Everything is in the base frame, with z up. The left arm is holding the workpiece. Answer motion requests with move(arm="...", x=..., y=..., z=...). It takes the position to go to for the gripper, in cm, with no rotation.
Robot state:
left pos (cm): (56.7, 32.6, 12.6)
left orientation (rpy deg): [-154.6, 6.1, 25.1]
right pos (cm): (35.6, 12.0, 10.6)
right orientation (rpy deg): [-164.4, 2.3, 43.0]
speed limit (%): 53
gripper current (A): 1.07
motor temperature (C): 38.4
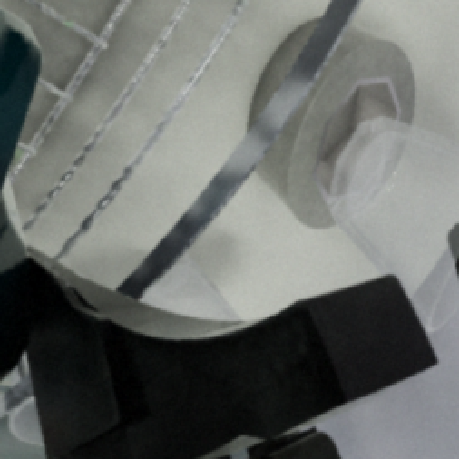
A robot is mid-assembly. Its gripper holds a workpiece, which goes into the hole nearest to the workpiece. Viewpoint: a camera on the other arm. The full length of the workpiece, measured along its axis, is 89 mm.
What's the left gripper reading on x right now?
56.7
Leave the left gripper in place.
move(arm="left", x=56.7, y=32.6, z=12.6)
